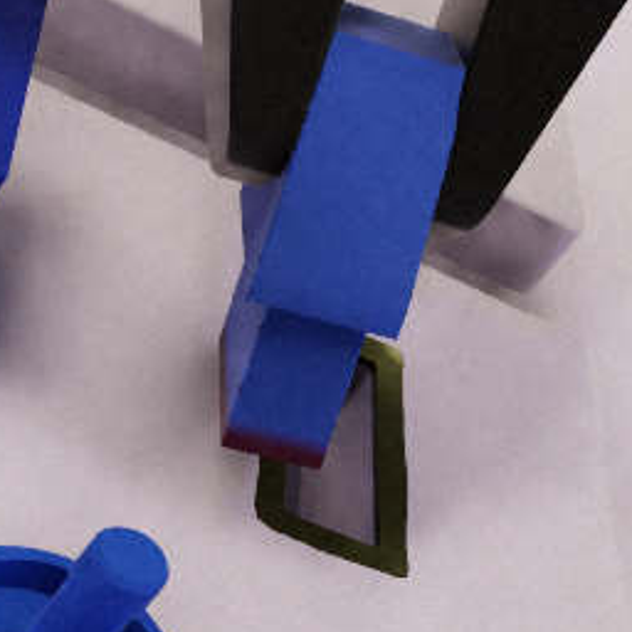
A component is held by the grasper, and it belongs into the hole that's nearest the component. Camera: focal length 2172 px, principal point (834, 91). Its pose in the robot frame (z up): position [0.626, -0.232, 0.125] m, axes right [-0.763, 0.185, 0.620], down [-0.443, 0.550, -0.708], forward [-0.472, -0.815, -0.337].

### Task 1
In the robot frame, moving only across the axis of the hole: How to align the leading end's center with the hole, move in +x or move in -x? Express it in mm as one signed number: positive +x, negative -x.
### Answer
-7.5
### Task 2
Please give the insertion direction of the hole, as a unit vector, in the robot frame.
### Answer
[0.00, 0.00, -1.00]
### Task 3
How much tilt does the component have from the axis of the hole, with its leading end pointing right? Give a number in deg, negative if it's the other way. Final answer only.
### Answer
19
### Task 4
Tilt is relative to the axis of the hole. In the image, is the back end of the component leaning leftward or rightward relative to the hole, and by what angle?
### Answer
Leftward, 19°
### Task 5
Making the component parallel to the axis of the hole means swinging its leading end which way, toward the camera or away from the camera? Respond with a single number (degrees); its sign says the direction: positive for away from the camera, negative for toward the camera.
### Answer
12
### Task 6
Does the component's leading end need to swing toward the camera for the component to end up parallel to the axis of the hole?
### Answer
No
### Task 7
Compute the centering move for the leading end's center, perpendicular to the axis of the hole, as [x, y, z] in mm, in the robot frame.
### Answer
[-7.5, -4.9, 0.0]
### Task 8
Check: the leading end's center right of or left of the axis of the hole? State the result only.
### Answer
Left
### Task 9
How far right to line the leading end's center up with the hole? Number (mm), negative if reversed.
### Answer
4.8
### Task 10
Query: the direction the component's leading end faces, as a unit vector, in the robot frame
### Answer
[-0.21, 0.31, -0.93]
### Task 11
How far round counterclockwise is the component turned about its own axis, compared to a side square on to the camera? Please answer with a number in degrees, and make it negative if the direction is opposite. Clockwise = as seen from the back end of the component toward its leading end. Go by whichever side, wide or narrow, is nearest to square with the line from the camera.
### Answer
9
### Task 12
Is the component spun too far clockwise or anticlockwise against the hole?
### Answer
clockwise
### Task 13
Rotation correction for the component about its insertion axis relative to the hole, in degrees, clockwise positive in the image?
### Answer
-5
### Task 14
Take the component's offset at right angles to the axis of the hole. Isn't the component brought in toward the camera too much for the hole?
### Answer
Yes
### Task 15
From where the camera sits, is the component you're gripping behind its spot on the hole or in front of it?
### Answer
In front
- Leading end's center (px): (266, 401)
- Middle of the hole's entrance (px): (333, 432)
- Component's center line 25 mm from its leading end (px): (390, 50)
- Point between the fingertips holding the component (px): (355, 209)
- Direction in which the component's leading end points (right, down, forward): [-0.36, 0.92, 0.16]
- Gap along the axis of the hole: 3.9 mm
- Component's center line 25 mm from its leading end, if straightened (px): (481, 135)
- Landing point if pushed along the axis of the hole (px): (235, 441)
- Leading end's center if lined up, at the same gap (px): (364, 395)
